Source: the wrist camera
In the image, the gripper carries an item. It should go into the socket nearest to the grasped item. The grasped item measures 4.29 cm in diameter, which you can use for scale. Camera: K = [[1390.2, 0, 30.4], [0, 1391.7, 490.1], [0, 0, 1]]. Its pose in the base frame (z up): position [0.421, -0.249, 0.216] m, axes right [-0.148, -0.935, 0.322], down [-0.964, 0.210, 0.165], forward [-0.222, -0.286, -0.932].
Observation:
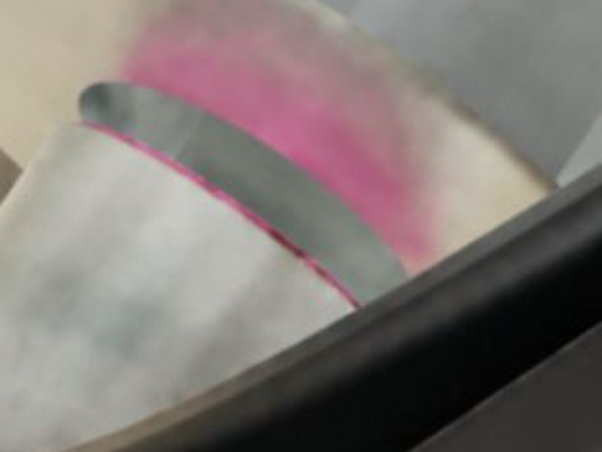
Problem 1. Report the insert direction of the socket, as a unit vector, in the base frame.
[0.71, -0.71, 0.00]
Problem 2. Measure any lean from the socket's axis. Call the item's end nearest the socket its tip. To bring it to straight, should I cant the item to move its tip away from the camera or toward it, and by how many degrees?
Tip away from the camera, 6°
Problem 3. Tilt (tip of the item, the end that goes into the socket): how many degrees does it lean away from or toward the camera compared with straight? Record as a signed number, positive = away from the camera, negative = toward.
-6°
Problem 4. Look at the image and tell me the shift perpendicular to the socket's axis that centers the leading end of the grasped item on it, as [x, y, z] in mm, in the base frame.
[-1.0, -1.0, -3.4]
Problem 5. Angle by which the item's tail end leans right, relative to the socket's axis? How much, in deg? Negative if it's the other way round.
-1
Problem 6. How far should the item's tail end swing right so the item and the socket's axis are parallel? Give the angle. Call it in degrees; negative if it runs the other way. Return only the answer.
1
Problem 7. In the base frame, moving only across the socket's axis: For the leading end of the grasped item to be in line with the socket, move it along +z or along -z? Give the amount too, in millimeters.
-z, 3 mm
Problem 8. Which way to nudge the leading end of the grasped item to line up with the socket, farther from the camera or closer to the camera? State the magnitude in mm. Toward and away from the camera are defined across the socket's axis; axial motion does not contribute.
Farther, 4 mm
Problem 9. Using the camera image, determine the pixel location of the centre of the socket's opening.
(242, 210)
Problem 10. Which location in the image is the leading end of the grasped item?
(224, 235)
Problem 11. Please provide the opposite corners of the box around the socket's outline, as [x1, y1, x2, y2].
[78, 82, 416, 324]
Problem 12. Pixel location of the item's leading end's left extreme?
(61, 121)
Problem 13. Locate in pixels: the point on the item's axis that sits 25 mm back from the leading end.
(89, 425)
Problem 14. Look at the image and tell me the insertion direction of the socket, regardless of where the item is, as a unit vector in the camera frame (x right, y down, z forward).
[0.56, -0.83, 0.05]
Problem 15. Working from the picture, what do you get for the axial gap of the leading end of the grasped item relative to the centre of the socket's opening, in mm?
5 mm
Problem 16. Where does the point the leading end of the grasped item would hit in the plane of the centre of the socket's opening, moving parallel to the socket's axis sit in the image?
(247, 201)
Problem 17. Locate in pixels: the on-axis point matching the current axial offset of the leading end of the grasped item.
(219, 244)
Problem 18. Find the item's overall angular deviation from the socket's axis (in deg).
6 degrees
